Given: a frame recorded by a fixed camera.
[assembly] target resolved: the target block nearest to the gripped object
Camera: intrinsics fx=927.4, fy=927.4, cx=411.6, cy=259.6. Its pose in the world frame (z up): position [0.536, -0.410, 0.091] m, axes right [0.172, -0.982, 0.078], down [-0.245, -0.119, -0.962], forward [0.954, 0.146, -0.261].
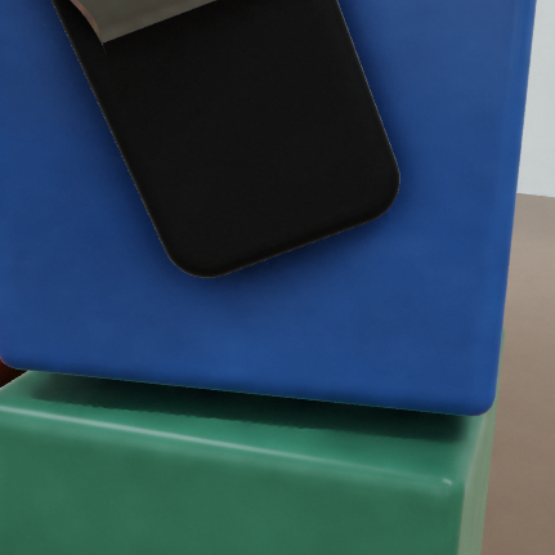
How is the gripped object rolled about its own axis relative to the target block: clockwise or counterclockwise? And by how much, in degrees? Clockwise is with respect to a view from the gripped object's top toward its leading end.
counterclockwise, 5 deg

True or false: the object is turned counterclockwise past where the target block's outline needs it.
True

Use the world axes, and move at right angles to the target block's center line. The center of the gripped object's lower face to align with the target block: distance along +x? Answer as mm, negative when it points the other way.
-4.0

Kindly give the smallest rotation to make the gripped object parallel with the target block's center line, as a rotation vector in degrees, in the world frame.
[0, 0, 0]

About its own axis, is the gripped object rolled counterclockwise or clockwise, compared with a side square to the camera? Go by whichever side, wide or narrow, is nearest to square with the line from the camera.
clockwise

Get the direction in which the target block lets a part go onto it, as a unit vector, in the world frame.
[0.00, 0.00, -1.00]

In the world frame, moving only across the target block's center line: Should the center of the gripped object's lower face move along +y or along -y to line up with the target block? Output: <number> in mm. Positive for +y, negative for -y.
-0.4

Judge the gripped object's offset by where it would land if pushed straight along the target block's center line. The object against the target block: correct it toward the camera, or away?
toward the camera

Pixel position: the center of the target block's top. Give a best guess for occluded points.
(283, 350)

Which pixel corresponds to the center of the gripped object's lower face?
(291, 318)

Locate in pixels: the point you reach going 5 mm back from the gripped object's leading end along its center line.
(293, 279)

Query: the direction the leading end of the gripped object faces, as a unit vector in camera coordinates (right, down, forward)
[-0.07, 0.96, 0.26]

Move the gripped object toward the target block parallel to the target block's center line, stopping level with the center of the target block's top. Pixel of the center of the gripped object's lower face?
(290, 339)

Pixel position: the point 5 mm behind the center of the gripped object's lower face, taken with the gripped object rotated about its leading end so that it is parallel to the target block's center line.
(293, 279)

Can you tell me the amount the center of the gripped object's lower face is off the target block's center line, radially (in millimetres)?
4.0 mm
